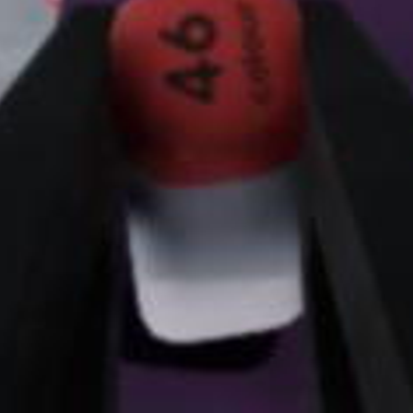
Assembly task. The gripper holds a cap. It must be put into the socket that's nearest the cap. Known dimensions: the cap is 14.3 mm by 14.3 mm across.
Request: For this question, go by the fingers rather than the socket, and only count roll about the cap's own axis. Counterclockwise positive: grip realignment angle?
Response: -7°
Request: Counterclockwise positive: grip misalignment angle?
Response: +7°
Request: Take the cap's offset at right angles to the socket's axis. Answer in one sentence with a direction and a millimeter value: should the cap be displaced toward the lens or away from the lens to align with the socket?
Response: It should be displaced 2.5 mm away from the lens.
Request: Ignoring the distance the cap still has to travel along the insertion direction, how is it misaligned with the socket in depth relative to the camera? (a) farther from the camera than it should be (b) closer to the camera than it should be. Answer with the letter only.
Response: b
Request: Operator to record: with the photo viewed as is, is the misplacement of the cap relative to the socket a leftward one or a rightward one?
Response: Rightward
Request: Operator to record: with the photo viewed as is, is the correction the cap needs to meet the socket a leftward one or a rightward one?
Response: Leftward
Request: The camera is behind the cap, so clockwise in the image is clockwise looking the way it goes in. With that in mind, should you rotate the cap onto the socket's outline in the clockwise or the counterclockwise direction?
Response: Rotate it in the clockwise direction.
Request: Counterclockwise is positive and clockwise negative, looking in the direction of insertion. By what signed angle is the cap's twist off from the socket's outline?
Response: +13°
